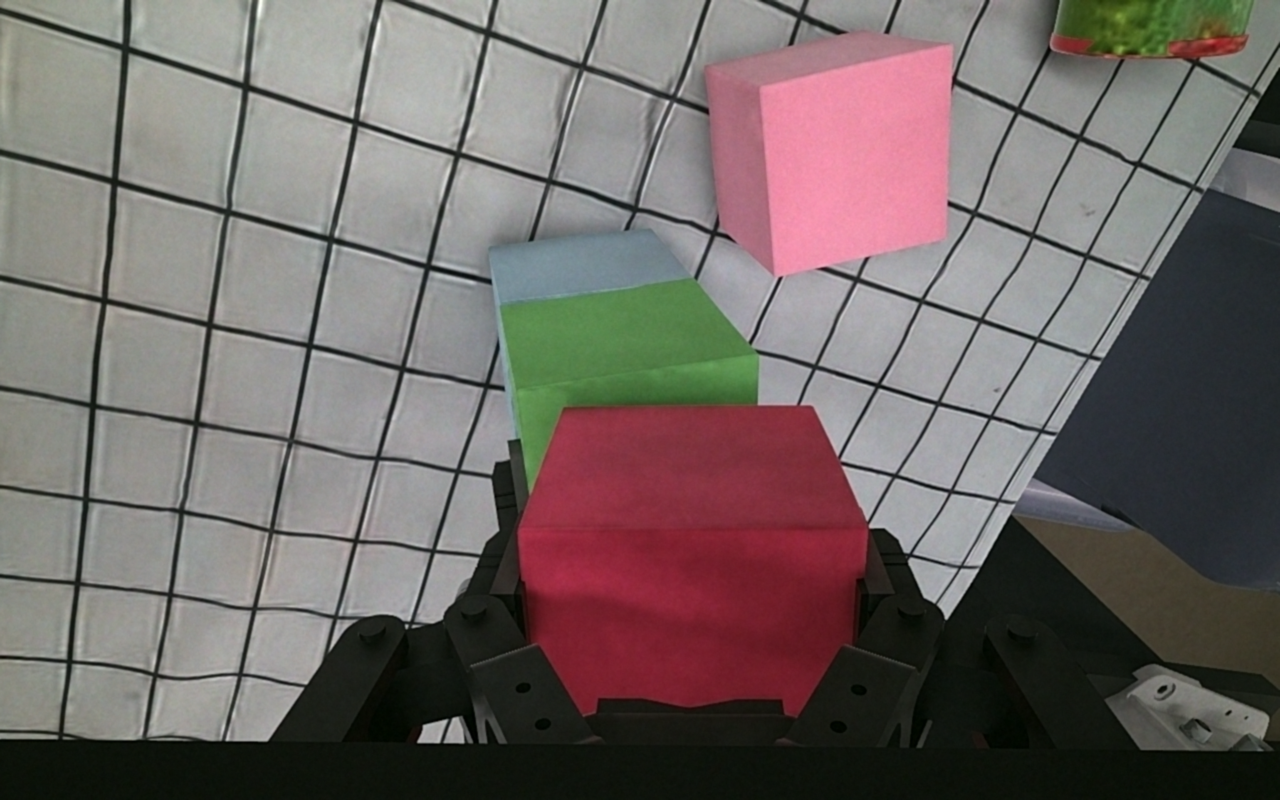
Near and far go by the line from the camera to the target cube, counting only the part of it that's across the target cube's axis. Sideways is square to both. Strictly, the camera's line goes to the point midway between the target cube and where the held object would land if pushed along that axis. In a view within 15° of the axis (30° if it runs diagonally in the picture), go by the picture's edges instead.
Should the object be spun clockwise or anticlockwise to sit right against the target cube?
anticlockwise

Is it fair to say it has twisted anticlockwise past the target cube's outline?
No

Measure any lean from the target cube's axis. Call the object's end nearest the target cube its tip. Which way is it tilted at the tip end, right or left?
right

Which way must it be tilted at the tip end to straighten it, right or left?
left

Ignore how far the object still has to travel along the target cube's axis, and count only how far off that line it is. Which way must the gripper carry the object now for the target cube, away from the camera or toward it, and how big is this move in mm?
Toward the camera, 8.8 mm.

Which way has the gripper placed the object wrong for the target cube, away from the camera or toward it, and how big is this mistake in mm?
Away from the camera, 8.8 mm.

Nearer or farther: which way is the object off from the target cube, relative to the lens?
Farther

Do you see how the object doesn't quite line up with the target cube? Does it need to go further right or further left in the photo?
It needs to go further left.

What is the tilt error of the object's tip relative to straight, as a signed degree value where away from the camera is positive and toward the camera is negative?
+14°

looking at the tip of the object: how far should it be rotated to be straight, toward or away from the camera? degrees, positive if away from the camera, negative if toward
-14°

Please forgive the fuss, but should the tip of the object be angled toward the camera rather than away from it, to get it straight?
Yes
